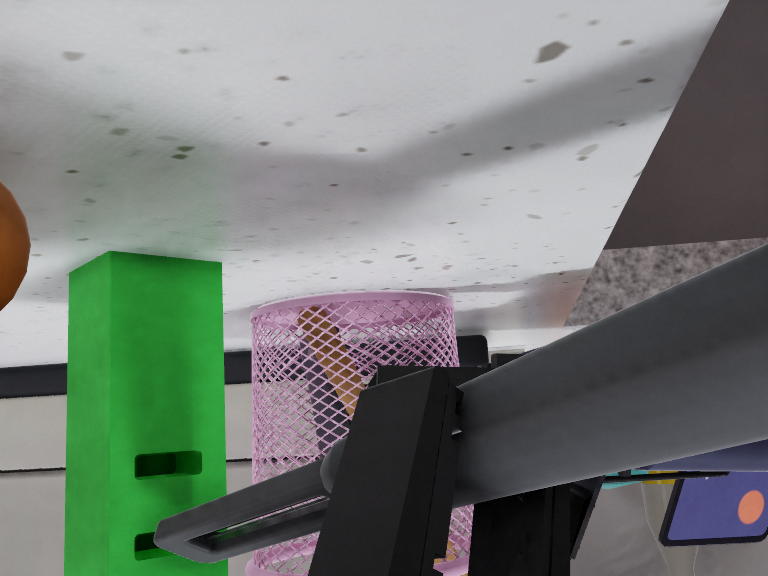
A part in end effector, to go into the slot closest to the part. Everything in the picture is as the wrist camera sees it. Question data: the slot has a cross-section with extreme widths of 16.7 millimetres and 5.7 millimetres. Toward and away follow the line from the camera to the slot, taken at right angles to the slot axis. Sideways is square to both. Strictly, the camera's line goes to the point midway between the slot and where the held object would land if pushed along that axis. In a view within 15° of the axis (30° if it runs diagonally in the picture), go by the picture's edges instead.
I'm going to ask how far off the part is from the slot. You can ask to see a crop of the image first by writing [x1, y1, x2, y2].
[30, 266, 340, 576]
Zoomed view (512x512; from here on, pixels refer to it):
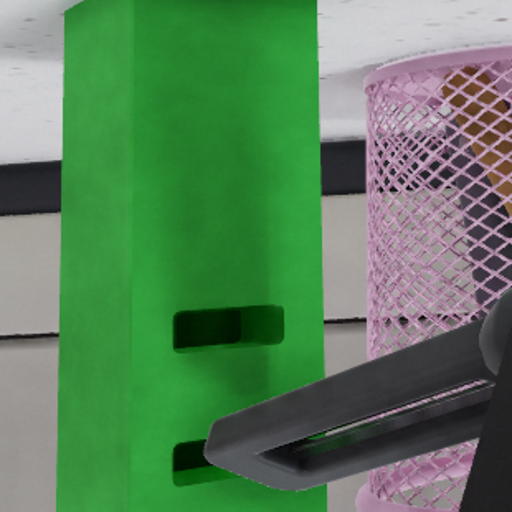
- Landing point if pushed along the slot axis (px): (230, 457)
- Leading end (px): (245, 460)
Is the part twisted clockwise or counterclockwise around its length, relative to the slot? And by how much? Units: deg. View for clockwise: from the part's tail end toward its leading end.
Clockwise, 26.5°
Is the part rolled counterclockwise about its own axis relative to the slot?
No
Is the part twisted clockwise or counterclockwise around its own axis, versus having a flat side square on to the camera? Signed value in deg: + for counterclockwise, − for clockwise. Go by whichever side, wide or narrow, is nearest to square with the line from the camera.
-34.5
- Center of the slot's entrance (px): (231, 456)
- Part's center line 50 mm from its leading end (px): (490, 377)
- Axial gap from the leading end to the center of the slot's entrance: 5 mm
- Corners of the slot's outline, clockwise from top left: (172, 443), (285, 427), (286, 469), (172, 488)
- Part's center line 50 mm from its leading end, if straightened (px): (457, 498)
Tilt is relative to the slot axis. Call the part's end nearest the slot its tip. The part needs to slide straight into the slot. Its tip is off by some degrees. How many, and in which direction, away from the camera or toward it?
3.3 degrees, toward the camera.
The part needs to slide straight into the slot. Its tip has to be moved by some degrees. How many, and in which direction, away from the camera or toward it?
3.3 degrees, away from the camera.
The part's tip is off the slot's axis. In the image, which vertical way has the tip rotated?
Down
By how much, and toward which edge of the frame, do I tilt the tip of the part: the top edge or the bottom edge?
15.1° toward the top edge
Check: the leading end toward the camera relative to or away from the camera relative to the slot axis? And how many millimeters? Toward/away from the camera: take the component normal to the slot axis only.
0 mm
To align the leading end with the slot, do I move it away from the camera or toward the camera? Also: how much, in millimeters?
0 mm
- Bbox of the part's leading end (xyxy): [196, 424, 292, 495]
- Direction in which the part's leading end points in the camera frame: [-0.71, 0.39, 0.59]
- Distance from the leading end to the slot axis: 0 mm
